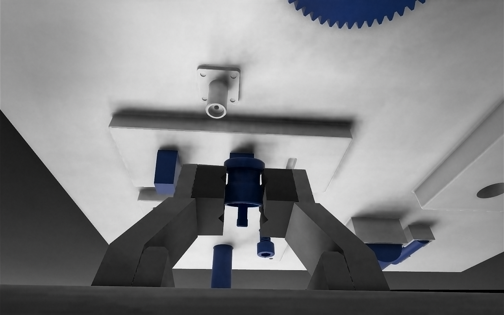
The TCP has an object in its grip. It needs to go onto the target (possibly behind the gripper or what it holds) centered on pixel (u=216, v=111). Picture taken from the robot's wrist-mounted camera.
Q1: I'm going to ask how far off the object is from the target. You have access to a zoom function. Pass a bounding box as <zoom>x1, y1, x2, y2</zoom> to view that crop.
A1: <zoom>150, 70, 360, 280</zoom>
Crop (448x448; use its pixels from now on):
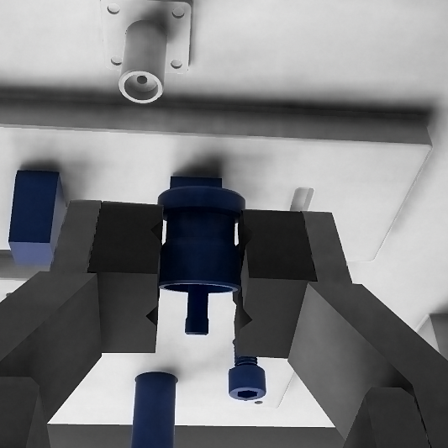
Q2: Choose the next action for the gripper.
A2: Tilt the object's back end 23° closer to the camera, pivoting on its leading end. Move the object 0.0115 m left and 0.0036 m closer to the camera. Then slide it straight on.
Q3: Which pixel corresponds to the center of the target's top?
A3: (141, 87)
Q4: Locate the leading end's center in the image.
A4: (201, 197)
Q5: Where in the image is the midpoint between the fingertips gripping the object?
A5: (199, 230)
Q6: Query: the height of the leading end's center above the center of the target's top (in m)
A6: 0.0224 m
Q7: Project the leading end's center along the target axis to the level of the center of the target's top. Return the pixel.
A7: (202, 106)
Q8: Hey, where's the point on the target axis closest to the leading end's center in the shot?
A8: (131, 180)
